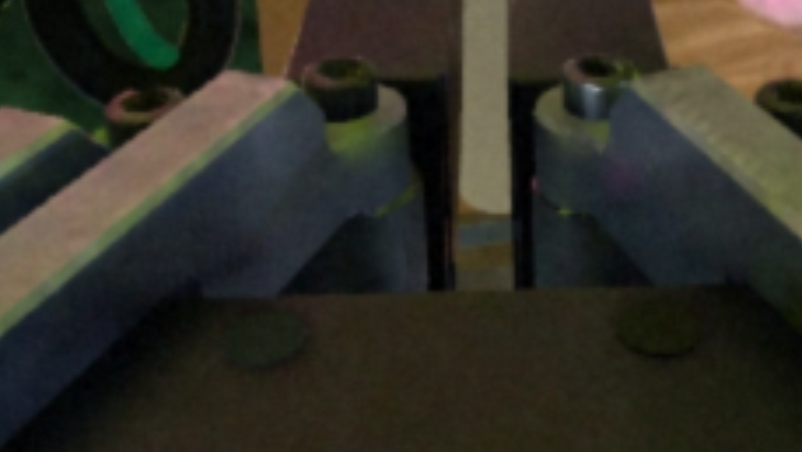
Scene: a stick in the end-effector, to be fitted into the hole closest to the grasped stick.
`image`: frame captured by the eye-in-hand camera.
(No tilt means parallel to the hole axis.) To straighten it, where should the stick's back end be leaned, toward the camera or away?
It should be leaned toward the camera.

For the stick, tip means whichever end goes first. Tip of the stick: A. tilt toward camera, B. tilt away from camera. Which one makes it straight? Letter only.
B

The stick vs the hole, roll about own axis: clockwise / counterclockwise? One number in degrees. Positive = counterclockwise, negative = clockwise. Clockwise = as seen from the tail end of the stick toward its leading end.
-18.9

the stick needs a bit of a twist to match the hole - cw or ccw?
ccw

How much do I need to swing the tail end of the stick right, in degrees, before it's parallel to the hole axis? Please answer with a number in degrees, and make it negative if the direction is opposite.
1.2

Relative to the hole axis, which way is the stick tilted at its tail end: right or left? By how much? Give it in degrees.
Left, 1.2°

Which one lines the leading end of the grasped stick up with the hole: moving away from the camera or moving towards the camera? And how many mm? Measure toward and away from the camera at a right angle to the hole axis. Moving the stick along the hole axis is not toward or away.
Away, 2.4 mm

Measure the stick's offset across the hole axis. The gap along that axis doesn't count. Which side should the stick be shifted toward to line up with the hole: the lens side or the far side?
the far side

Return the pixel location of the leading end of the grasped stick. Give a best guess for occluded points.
(493, 209)

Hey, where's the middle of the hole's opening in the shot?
(494, 232)

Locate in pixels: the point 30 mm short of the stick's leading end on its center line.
(489, 42)

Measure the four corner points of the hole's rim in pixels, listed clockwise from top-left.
(453, 227), (531, 217), (535, 237), (456, 247)

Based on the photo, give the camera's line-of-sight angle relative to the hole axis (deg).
40.3°

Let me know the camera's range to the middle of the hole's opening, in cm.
19.3 cm

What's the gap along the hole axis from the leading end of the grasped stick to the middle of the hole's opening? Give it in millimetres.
7.7 mm

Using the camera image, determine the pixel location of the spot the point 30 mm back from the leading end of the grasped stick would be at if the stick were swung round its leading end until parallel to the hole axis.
(493, 50)

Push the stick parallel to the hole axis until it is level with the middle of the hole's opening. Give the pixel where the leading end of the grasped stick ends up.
(494, 245)
